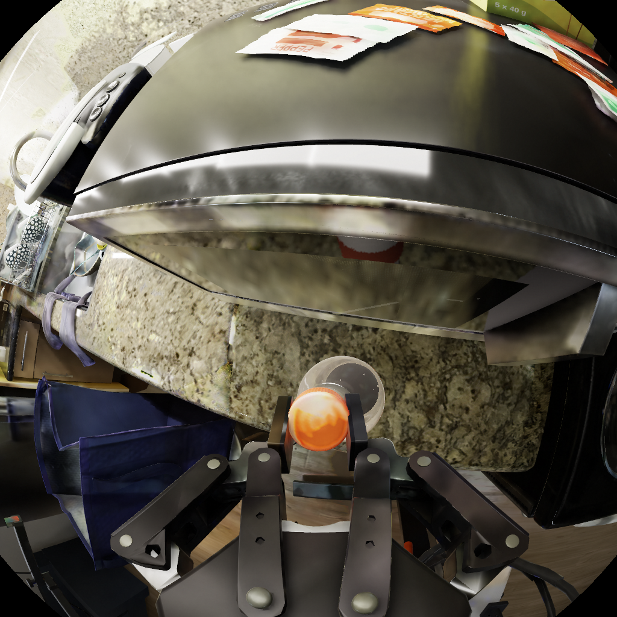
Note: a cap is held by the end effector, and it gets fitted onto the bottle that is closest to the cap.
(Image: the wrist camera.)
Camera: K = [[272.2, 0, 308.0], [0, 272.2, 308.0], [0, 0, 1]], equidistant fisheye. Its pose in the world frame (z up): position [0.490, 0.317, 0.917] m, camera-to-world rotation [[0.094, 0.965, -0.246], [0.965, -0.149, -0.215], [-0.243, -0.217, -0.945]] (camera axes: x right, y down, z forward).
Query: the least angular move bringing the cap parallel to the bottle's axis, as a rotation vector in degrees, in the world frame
[11, -3, 0]

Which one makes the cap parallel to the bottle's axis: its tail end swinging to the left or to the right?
left

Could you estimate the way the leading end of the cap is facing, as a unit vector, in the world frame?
[-0.05, -0.19, -0.98]

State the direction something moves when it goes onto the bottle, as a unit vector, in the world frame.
[0.00, 0.00, -1.00]
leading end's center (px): (319, 415)
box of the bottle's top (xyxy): [302, 382, 355, 435]
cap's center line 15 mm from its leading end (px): (319, 421)
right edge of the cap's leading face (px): (348, 414)
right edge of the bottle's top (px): (355, 409)
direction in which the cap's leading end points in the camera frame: [0.05, 0.20, 0.98]
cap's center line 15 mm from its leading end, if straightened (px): (312, 420)
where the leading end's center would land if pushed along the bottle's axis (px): (328, 408)
